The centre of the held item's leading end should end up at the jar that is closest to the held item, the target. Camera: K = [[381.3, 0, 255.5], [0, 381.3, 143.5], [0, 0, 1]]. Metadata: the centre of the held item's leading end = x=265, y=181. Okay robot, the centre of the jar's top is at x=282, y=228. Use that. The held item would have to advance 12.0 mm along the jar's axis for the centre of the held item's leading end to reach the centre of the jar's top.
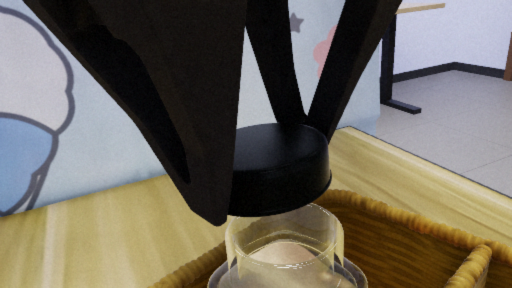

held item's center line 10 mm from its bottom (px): x=261, y=153
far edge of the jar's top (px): x=279, y=197
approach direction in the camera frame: [0.08, 0.92, 0.39]
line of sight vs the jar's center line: 55°
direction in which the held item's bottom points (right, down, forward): [0.14, 0.92, 0.36]
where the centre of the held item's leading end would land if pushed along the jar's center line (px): x=267, y=212

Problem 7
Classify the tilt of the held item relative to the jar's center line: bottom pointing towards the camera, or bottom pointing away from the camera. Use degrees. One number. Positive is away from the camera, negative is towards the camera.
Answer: -1

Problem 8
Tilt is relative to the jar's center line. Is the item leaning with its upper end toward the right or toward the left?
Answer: Its upper end is leaning toward the left.

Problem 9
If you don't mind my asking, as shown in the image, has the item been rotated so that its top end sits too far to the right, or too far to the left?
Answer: Its top end sits 4° too far to the left.

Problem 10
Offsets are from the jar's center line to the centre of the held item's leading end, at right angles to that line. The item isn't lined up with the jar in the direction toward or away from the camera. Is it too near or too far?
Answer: Too far

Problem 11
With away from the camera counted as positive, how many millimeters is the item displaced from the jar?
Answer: 9.8 mm
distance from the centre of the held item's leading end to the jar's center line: 10.9 mm
